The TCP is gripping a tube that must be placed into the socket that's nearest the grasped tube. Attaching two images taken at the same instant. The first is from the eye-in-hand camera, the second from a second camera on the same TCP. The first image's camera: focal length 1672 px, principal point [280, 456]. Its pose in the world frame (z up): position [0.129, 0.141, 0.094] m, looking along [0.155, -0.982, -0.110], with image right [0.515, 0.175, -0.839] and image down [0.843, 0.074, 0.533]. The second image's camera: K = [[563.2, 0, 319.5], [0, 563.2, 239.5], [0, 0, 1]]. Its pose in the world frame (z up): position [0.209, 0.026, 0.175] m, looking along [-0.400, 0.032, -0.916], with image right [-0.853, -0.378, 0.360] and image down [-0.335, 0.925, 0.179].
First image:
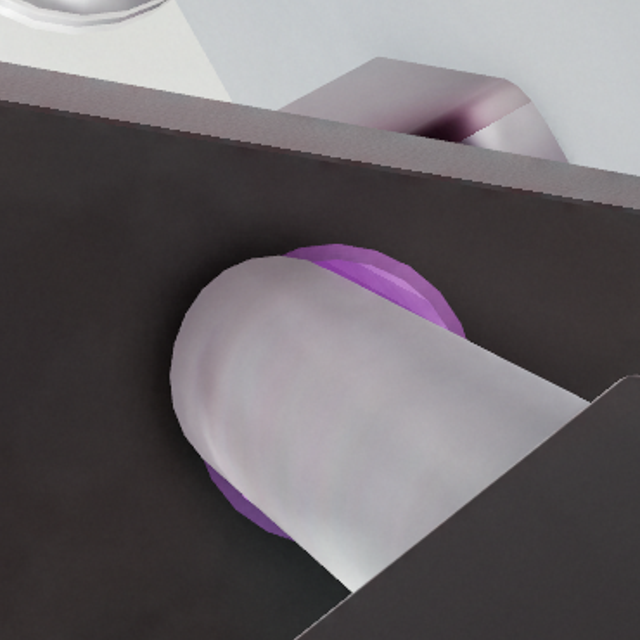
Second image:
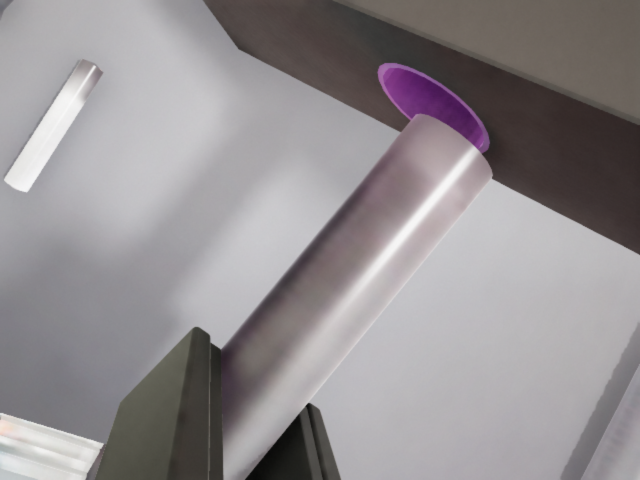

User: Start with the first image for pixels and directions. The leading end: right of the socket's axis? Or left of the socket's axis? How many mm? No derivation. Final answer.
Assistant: 7.0 mm left
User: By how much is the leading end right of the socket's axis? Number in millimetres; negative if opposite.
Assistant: -7.0
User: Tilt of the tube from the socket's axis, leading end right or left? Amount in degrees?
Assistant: 4 degrees left
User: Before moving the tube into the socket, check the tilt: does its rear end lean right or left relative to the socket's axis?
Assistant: right
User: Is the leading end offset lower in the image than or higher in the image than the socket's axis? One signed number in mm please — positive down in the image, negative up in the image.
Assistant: -4.1
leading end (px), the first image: [274, 369]
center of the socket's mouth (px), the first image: [339, 399]
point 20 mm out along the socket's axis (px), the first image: [425, 466]
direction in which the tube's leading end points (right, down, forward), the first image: [-0.37, -0.30, 0.88]
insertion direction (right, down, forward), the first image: [-0.30, -0.29, 0.91]
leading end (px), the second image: [456, 142]
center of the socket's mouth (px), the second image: [432, 110]
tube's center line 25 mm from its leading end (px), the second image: [379, 236]
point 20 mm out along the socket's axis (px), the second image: [376, 187]
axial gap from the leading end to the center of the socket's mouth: 2.9 mm
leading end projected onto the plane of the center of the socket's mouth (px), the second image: [464, 131]
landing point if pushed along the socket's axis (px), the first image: [264, 361]
